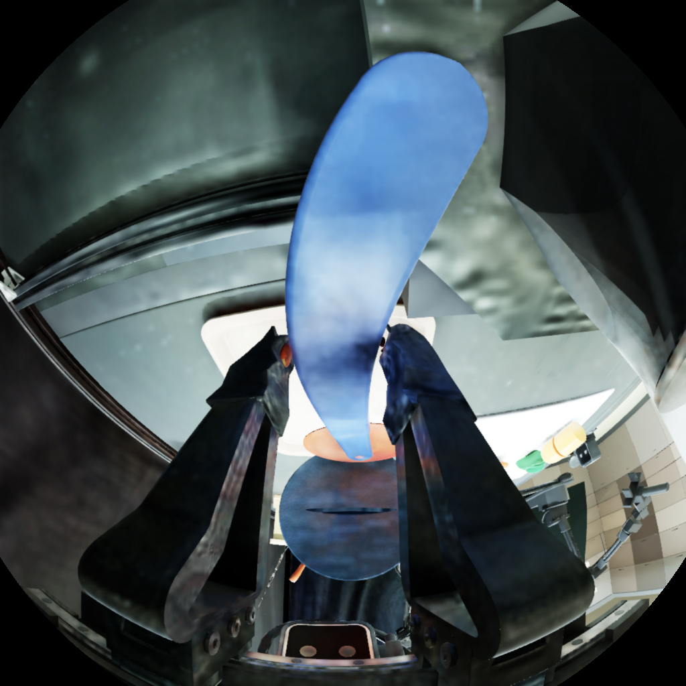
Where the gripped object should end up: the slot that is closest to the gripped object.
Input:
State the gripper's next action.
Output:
Move the gripped object 4.9 mm to the left and 31.4 mm toward the bottom of the picture. Then slide it straight in.
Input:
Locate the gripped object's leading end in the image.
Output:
(358, 461)
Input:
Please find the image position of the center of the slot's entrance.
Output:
(351, 511)
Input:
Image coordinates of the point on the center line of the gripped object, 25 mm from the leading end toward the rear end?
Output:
(359, 448)
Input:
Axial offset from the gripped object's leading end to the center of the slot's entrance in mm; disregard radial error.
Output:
Unclear when looking along the axis: probably 0 to 4 mm. A look from the side would settle it.
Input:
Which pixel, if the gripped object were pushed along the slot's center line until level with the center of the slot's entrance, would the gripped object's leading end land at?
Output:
(358, 462)
